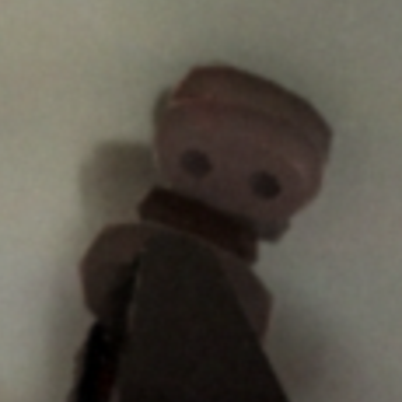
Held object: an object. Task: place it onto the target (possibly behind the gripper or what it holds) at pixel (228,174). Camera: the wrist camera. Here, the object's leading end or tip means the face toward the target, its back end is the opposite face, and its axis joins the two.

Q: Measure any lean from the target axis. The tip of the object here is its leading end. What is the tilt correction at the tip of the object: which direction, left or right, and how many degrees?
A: Right, 3°
